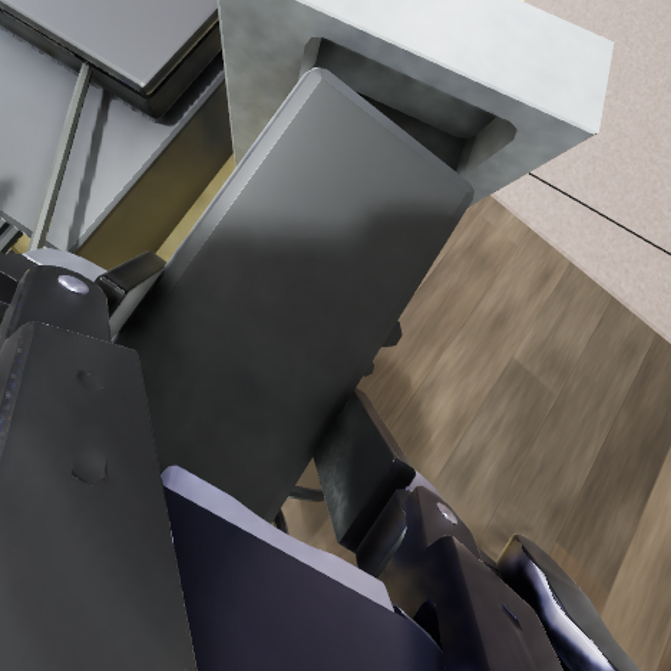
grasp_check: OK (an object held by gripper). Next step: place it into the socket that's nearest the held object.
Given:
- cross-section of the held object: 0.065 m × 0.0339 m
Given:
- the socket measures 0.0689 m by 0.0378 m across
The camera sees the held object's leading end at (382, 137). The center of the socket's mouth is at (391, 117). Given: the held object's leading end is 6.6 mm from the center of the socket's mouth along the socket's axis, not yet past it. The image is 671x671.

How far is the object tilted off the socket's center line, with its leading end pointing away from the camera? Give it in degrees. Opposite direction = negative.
-11
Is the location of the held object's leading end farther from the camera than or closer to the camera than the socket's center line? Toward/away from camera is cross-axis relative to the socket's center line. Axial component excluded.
farther
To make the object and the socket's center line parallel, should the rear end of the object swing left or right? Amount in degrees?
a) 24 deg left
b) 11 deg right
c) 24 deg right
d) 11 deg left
b
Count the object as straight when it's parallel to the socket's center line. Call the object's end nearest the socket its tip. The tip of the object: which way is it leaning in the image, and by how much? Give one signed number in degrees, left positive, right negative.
-11°
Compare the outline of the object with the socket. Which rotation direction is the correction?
Counterclockwise
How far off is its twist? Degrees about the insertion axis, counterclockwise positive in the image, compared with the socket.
-11
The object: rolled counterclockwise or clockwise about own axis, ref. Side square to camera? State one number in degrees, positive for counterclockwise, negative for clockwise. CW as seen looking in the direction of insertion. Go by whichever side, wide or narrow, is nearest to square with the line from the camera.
-12
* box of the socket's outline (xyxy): [293, 30, 527, 182]
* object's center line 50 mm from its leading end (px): (299, 260)
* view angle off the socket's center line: 51 deg
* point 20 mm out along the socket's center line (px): (371, 165)
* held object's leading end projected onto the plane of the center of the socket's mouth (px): (388, 122)
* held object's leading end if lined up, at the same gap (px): (385, 132)
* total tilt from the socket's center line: 15 deg
